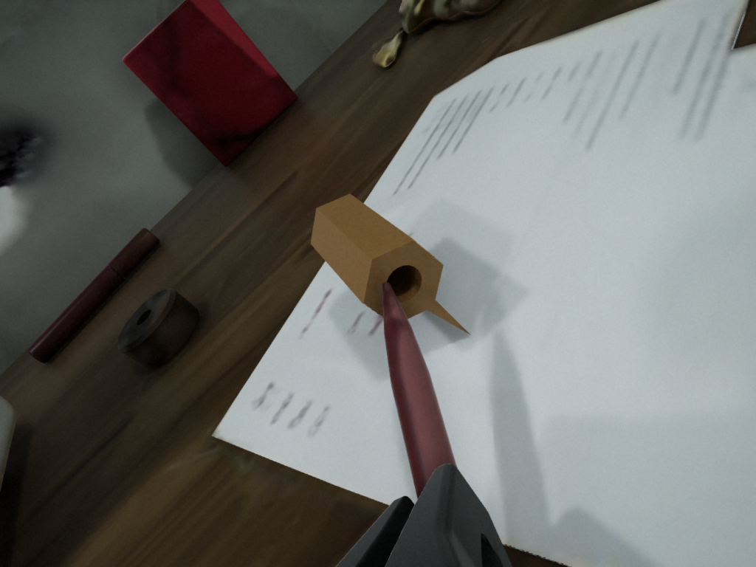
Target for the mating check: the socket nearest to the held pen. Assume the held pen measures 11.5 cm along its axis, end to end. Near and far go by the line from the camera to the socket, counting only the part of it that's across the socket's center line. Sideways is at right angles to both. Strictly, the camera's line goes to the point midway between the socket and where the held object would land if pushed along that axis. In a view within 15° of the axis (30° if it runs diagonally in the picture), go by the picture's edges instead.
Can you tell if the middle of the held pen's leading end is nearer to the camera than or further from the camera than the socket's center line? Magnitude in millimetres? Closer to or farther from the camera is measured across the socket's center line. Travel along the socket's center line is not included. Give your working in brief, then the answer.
Leading end at [385, 283], socket at [404, 283]
Gap along the axis ≈ 1.6 mm
Pushed straight in, it lands at [383, 281]
Its miss has a component of 17.1 px nearer to the camera
Scale that way ≈ 3.27 px/mm
Offset = 17.1 / 3.27 = 5.2 mm
Answer: Nearer, 5.2 mm
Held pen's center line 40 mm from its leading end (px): [420, 419]
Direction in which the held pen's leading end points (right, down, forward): [-0.18, -0.73, 0.66]
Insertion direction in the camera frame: [-0.36, -0.36, 0.86]
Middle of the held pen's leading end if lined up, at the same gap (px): [406, 285]
